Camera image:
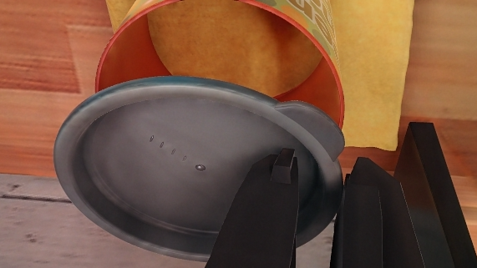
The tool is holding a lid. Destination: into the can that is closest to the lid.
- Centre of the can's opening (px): [218, 115]
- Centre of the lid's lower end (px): [202, 169]
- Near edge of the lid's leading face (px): [222, 84]
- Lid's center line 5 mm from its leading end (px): [199, 186]
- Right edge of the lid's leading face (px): [313, 191]
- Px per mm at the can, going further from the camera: 3.2

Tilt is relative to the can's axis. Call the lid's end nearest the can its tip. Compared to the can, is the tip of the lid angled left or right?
Left.

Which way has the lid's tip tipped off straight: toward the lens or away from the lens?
Toward the lens, by 9.2°.

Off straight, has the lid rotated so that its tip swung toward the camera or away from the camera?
Toward the camera

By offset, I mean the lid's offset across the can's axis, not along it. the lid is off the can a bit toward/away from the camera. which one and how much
away, 6.5 mm

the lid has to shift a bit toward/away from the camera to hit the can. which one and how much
toward, 6.5 mm
